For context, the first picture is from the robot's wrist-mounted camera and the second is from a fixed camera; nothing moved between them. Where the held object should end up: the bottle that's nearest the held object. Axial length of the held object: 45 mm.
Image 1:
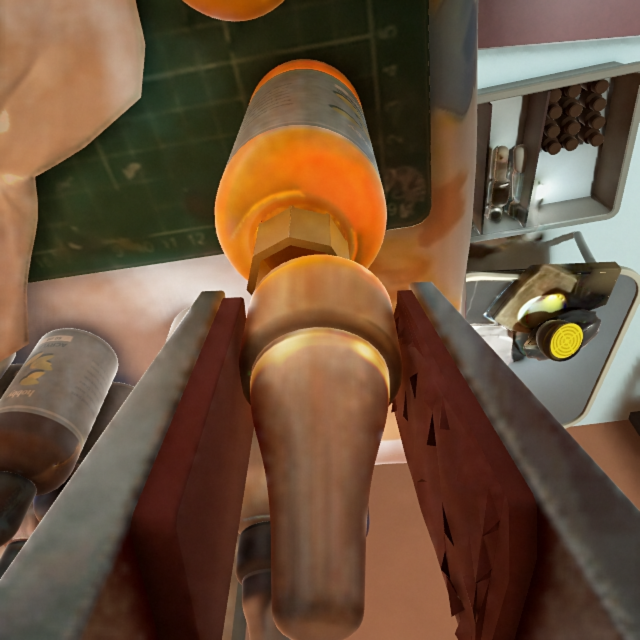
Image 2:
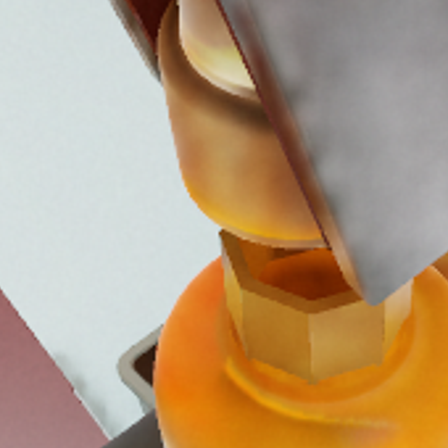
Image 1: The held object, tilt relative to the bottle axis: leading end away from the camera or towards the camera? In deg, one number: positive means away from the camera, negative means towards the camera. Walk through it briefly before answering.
Leading end at (320, 317)
30 mm back along its center line: (319, 477)
If it were straight, that would be at (322, 489)
The difference has a component of 11.2 px towards the camera
At about 5.05 px/mm, that's 11.2 / 5.05 = 2.2 mm
Its rear end leans asin(2.2 / 30) = 4° that way, so its leading end points away from the camera
=> 4

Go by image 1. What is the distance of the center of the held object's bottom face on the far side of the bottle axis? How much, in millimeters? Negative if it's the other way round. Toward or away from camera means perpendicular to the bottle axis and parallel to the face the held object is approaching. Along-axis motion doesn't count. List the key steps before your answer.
Image 1: leading end at (320, 317), bottle at (298, 283)
Image 2: leading end at (307, 148), bottle at (316, 236)
Let g be the gap along the axis, d the offset away from image 1's camera, and s the offset to the right in image 1
s ≈ 3.7 mm
In image 1 it looks 5.3 mm out along the axis: 0.58 g + 0.82 d - 0.03 s = 5.3
In image 2 it looks -0.7 mm across the axis (right is positive): 0.86 d - 0.52 s = -0.7
Solving: g = 7.3 mm, d = 1.4 mm
=> 1.4

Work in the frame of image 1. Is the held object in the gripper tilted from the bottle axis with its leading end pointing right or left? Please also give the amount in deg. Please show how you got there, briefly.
Leading end at (320, 317)
30 mm back along its center line: (319, 477)
If it were straight, that would be at (322, 489)
The difference has a component of 3.7 px left
At about 9.16 px/mm, that's 3.7 / 9.16 = 0.4 mm
Its rear end leans asin(0.4 / 30) = 1° that way, so its leading end points right
=> 1° right
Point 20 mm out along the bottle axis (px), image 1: (294, 367)
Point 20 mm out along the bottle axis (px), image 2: (314, 65)
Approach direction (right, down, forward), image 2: [0.04, 0.64, 0.77]
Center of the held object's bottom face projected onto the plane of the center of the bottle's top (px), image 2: (308, 204)
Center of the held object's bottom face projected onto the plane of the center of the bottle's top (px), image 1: (320, 290)
